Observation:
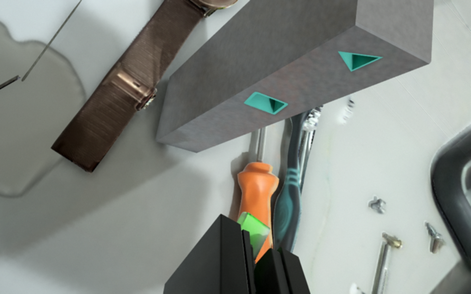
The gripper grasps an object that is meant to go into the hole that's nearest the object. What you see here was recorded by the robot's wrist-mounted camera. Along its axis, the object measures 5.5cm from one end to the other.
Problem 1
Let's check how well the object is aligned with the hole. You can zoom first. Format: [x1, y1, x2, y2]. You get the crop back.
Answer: [170, 60, 360, 250]
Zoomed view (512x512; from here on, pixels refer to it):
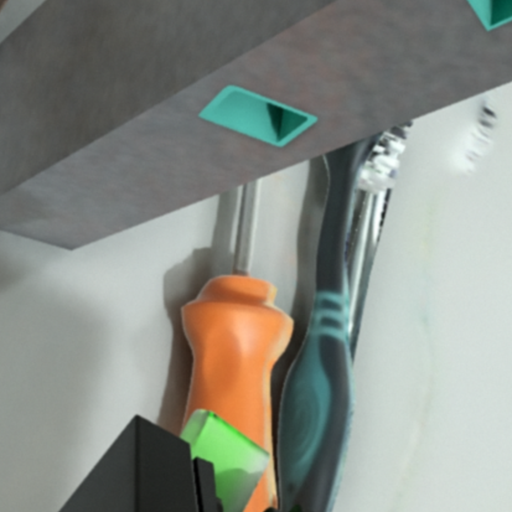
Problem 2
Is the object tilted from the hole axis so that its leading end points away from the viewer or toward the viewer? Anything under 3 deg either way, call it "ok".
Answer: ok
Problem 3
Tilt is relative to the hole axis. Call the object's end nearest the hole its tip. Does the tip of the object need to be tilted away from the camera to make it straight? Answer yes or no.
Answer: no
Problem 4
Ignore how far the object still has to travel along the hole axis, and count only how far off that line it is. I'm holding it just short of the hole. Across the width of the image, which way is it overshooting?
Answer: To the right.
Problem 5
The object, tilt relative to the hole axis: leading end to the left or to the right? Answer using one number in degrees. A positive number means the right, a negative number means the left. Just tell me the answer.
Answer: 18.9
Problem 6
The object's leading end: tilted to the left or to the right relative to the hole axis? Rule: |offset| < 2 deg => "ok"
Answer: right
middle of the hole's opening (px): (257, 117)
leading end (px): (234, 427)
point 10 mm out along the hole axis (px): (244, 197)
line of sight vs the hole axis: 68.2 deg
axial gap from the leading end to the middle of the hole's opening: 36 mm
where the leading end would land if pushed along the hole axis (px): (280, 123)
